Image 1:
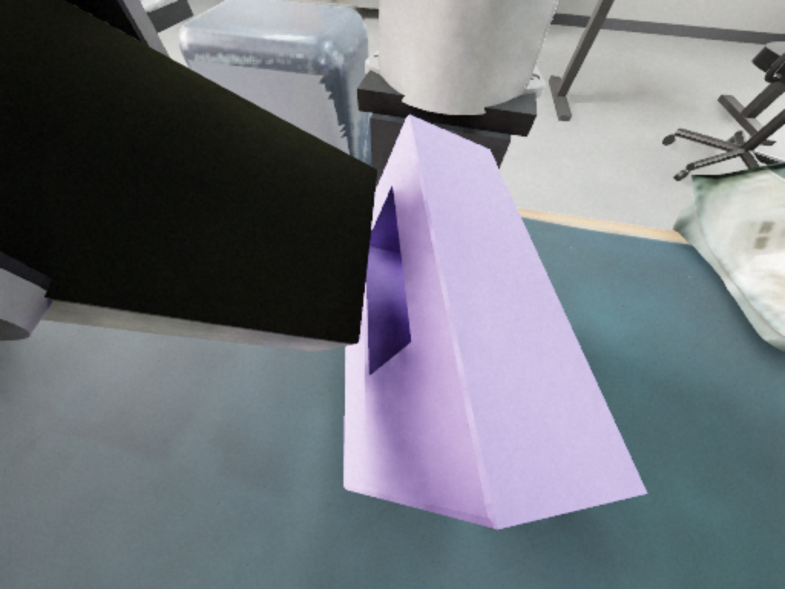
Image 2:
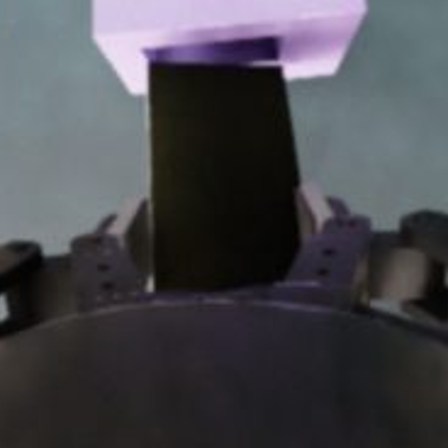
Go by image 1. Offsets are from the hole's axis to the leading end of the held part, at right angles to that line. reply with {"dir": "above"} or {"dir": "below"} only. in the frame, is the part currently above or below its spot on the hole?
{"dir": "above"}
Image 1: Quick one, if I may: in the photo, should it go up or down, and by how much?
Down, 2.1 mm
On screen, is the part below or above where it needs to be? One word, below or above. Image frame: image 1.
above
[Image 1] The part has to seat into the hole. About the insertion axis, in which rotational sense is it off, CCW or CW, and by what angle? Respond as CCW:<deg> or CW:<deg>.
CW:14
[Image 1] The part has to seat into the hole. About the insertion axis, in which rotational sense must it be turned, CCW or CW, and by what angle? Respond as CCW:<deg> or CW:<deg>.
CCW:14
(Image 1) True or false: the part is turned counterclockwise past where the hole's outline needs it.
False
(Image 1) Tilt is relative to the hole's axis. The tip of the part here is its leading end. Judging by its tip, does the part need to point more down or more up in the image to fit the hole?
up
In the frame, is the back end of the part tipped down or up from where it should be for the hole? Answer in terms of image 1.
up
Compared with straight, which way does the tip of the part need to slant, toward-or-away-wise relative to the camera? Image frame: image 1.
Toward the camera
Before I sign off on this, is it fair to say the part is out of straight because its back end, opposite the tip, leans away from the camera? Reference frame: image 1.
No
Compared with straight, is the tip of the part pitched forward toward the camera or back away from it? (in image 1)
The tip is pitched back away from the camera.
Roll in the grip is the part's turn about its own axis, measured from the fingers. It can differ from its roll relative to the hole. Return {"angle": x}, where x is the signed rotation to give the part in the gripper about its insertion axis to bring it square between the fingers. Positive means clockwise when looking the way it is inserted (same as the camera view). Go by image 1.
{"angle": -14}
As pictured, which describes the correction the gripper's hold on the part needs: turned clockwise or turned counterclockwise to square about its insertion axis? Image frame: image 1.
It needs to be turned counterclockwise.
